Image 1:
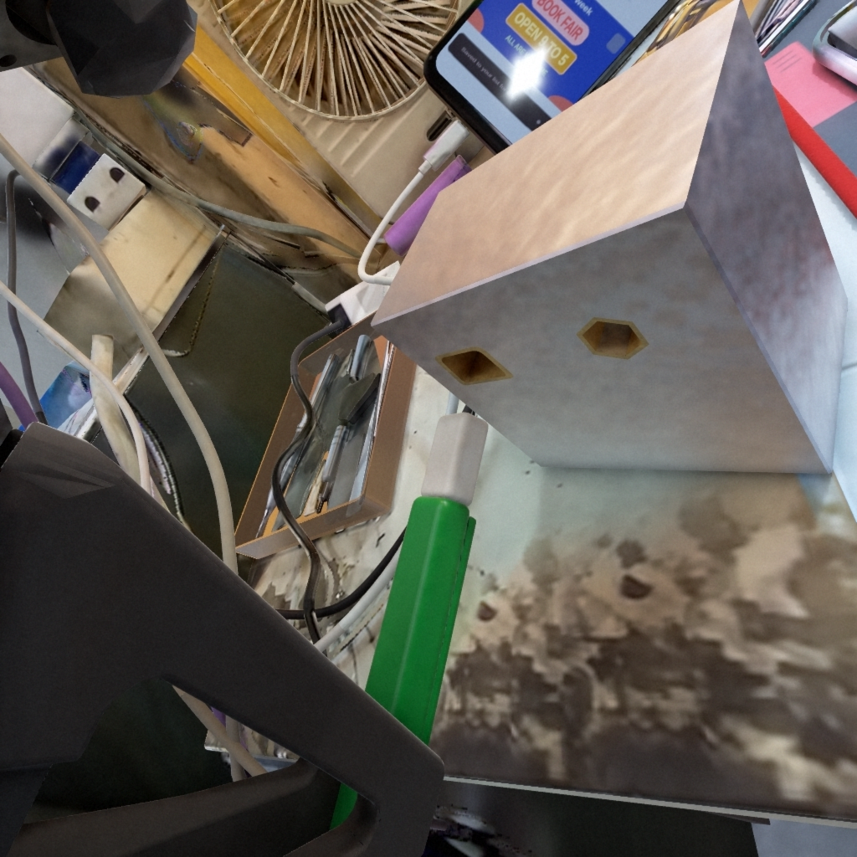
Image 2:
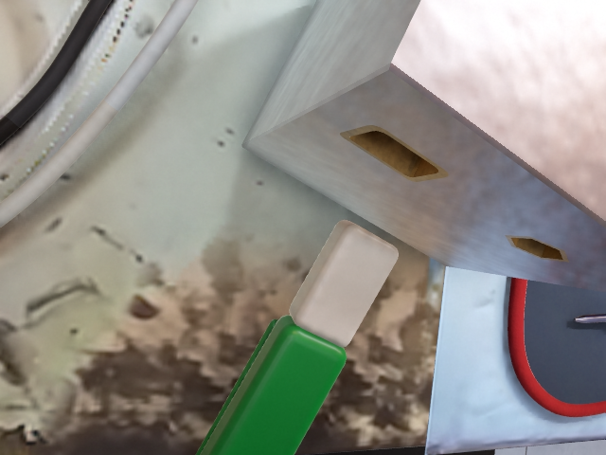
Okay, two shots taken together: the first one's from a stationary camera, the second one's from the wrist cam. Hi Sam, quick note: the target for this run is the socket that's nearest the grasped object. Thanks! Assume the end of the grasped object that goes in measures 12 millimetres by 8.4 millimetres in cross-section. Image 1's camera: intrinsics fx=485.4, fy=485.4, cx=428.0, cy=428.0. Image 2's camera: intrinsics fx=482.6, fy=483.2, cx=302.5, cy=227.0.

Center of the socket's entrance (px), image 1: (471, 367)
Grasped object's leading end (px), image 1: (464, 417)
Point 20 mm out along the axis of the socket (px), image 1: (437, 449)
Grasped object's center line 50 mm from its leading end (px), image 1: (402, 683)
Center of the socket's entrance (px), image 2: (394, 155)
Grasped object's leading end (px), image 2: (370, 233)
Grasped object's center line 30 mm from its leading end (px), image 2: (275, 401)
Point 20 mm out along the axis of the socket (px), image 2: (339, 274)
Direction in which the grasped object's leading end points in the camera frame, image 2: [0.49, -0.87, -0.04]
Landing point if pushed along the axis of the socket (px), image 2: (402, 164)
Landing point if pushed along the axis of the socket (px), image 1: (484, 369)

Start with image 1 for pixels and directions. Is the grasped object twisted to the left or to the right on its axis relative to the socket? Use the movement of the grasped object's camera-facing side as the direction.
Left

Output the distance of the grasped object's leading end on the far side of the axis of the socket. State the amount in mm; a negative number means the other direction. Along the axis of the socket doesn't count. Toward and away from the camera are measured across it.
-1

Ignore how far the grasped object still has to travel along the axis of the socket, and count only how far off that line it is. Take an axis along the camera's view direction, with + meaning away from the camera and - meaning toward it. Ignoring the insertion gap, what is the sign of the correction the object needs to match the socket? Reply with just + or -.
+

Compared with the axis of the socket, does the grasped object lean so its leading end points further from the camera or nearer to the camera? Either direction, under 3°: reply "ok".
Nearer

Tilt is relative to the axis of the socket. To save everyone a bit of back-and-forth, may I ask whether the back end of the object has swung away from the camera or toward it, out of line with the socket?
Away

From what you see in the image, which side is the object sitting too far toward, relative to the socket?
The right

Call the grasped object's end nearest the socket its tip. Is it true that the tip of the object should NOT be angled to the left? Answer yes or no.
yes

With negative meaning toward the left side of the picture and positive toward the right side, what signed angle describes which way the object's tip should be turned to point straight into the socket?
+9°
